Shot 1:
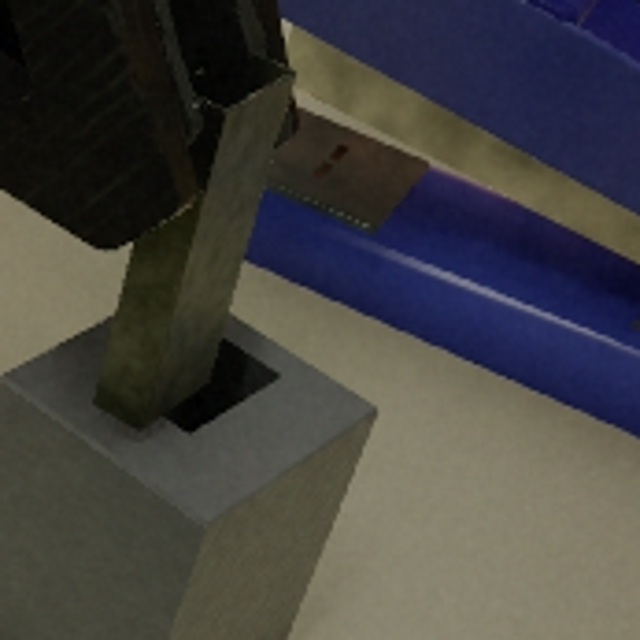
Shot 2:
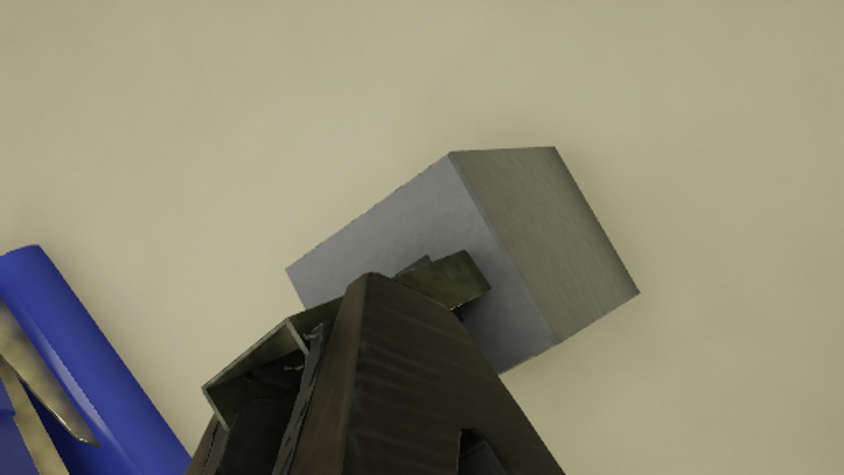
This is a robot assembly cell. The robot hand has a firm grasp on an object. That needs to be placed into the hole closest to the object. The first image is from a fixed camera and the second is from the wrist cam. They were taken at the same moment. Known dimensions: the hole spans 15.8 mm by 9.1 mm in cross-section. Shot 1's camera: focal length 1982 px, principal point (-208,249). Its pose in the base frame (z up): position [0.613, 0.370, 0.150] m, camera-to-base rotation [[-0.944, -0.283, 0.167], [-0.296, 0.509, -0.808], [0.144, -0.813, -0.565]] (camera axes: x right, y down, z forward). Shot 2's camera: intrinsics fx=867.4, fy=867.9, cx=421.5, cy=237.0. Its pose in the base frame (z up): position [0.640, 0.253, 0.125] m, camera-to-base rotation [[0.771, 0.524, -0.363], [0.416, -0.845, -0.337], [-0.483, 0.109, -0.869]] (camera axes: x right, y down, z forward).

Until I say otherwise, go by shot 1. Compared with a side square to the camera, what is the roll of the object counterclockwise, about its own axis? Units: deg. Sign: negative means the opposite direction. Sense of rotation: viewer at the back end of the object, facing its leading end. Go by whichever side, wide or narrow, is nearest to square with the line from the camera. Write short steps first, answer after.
Across its leading end, its midline runs from (128,379) to (176,406)
Square to the camera, that would run from (124,385) to (180,401)
So it's rolled about 24° clockwise
Final answer: -24

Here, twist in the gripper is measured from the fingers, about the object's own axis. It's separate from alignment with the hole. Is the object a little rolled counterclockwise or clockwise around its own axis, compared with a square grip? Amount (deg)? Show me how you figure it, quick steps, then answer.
Across its leading end, its midline runs from (128,379) to (176,406)
Square in the fingers, that would run from (128,379) to (175,407)
So it's rolled about 1° counterclockwise
Final answer: Counterclockwise, 1 degree

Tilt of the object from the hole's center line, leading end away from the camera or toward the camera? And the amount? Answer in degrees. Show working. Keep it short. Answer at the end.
Leading end at (152,393)
30 mm back along its center line: (225,119)
If it were straight, that would be at (236,126)
The difference has a component of 4.0 px away from the camera
At about 5.44 px/mm, that's 4.0 / 5.44 = 0.7 mm
Its back end leans asin(0.7 / 30) = 1° that way, so its leading end points toward the camera
Final answer: Toward, 1 degree

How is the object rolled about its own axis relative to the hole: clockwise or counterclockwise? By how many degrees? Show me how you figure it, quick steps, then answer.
Across its leading end, its midline runs from (128,379) to (176,406)
Matched to the hole, that would run from (129,379) to (174,407)
So it's rolled about 4° counterclockwise
Final answer: Counterclockwise, 4 degrees

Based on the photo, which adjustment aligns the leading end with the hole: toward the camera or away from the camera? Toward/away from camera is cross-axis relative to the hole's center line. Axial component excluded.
Away

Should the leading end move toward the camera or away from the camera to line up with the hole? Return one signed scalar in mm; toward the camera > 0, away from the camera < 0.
-6.3

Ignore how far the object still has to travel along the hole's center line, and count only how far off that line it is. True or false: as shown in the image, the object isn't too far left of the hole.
False

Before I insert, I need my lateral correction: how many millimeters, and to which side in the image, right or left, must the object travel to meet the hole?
4.0 mm, right

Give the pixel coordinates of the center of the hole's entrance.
(200,379)

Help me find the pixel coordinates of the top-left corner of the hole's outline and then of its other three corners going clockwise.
(115,383), (210,328), (283,376), (189,434)

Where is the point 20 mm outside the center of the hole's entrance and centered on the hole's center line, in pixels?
(256,211)

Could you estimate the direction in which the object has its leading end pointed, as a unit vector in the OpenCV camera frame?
[-0.12, 0.84, 0.54]

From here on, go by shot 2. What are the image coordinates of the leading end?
(440,296)

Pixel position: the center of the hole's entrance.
(397,316)

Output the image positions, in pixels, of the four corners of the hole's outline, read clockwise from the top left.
(336,312), (427,253), (464,320), (369,376)

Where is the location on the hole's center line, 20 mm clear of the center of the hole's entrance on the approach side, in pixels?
(298,353)

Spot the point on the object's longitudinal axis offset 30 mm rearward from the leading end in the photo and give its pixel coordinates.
(287,367)

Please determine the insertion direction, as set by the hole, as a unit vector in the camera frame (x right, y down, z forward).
[0.48, -0.11, 0.87]

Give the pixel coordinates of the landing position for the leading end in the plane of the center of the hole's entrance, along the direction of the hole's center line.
(445,294)

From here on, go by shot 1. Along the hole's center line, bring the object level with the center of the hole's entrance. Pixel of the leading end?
(149,402)

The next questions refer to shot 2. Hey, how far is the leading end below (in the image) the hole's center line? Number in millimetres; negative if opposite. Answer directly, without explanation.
-0.5

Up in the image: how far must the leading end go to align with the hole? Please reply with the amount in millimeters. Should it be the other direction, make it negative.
-0.5
